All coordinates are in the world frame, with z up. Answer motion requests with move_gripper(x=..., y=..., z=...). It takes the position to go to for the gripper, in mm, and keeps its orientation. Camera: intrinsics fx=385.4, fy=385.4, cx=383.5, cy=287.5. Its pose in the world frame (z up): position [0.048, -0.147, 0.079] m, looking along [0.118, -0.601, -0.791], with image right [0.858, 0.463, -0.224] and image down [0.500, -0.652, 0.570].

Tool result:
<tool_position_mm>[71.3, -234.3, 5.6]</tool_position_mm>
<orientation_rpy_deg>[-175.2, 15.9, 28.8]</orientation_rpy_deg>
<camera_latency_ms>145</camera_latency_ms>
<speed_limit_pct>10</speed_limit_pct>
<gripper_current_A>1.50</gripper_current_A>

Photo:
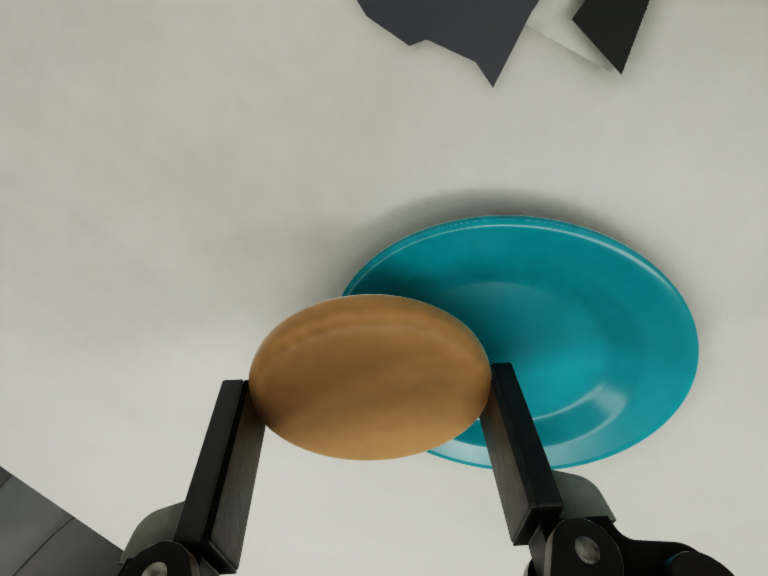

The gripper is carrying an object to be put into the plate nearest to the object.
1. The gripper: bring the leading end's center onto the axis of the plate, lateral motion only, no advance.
move_gripper(x=102.9, y=-219.3, z=5.6)
